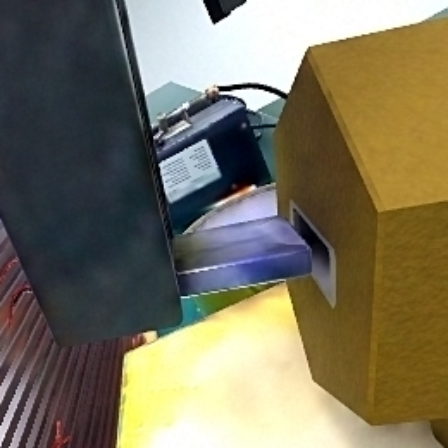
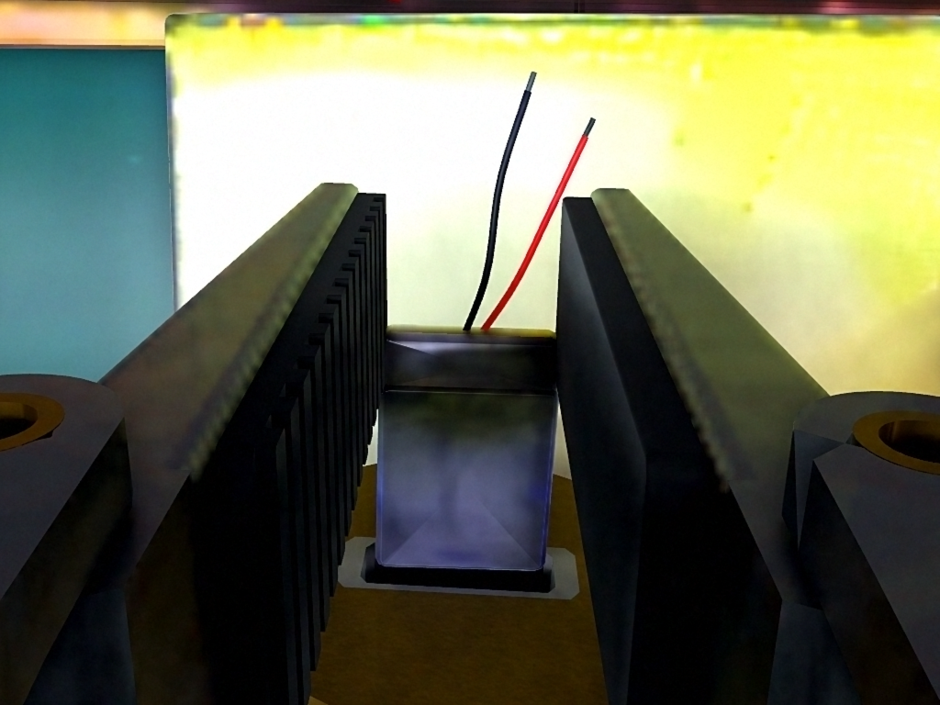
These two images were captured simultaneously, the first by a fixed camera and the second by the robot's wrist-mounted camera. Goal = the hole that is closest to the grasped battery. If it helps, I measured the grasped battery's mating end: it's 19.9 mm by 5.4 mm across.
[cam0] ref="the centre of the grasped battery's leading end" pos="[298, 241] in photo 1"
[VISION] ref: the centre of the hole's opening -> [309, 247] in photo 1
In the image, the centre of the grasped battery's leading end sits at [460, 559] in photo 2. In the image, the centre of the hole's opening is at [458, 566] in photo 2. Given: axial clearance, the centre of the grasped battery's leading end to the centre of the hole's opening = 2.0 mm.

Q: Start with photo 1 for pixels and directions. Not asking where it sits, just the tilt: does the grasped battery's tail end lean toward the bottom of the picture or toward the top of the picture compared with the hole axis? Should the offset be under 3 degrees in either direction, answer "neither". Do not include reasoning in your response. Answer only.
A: neither

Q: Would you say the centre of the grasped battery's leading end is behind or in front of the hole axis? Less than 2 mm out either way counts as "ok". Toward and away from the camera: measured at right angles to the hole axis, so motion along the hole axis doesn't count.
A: ok

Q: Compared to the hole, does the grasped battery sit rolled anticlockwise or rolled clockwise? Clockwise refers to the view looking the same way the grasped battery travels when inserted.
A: anticlockwise

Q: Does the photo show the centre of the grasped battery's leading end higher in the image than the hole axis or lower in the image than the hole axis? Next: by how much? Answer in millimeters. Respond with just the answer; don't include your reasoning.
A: higher, 1.4 mm

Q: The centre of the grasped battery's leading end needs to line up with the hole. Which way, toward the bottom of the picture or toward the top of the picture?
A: down
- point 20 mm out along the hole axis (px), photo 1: [202, 264]
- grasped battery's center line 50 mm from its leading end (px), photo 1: [42, 289]
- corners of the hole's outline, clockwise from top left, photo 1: [292, 205], [330, 250], [329, 298], [294, 245]
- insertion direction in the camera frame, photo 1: [0.98, -0.15, -0.12]
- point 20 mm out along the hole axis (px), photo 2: [466, 418]
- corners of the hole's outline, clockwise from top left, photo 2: [367, 541], [552, 552], [556, 593], [358, 582]
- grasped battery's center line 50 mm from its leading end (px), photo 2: [481, 137]
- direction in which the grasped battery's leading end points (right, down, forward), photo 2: [-0.05, 0.93, 0.35]
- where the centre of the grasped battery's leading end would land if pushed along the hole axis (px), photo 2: [459, 574]
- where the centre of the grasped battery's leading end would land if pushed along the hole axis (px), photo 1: [309, 239]
